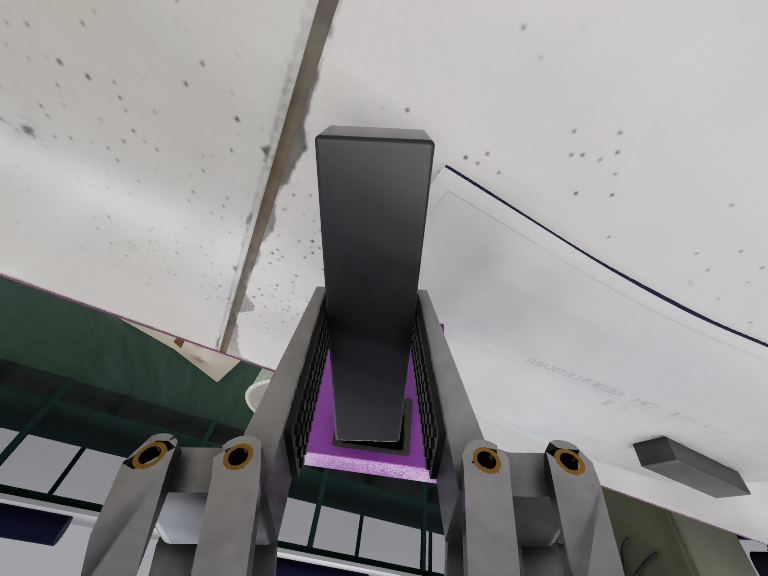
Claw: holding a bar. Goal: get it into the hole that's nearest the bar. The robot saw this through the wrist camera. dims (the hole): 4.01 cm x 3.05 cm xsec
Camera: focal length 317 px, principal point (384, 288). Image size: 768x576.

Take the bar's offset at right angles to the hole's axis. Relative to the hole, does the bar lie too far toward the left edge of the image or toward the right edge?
It lies too far toward the left edge.
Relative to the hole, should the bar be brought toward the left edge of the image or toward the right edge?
It should be brought toward the right edge.
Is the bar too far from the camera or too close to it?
Too close to the camera, by 7.0 mm.
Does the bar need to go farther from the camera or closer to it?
Farther from the camera, by 7.0 mm.
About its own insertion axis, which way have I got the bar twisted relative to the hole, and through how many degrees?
Counterclockwise, through 6 degrees.
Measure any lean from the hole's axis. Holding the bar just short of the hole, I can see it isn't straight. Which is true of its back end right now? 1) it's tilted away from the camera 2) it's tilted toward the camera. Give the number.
1
